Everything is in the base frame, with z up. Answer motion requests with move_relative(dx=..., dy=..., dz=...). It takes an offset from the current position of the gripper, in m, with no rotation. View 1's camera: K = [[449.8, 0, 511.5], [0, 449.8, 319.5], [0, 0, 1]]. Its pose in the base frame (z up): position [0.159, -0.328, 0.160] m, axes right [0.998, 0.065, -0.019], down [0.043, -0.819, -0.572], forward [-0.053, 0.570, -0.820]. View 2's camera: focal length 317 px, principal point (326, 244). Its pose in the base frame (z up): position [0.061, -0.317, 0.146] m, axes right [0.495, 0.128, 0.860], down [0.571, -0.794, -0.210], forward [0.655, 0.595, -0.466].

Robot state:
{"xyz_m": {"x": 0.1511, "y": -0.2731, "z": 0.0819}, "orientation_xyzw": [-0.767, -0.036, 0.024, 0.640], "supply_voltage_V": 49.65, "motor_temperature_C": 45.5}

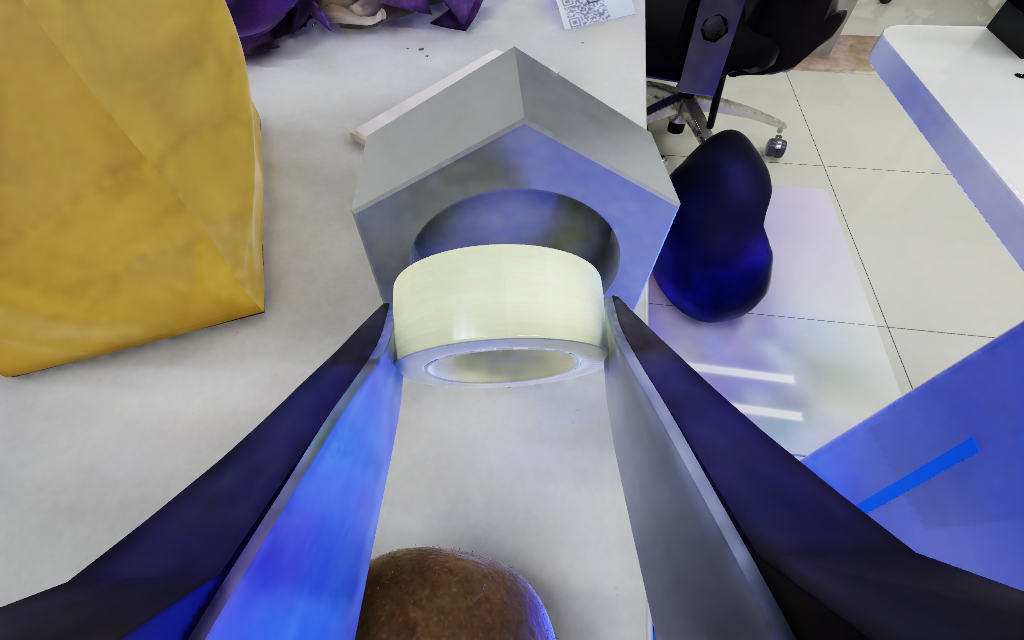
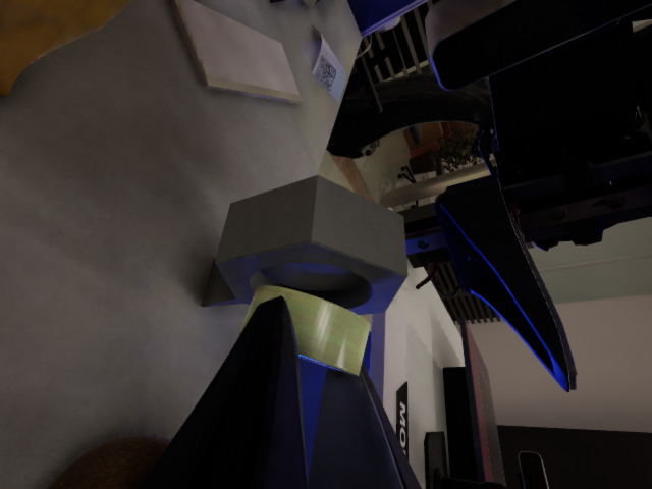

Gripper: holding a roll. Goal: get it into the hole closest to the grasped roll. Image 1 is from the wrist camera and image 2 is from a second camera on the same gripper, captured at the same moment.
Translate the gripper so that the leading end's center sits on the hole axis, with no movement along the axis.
move_relative(dx=0.0045, dy=0.0006, dz=-0.0046)
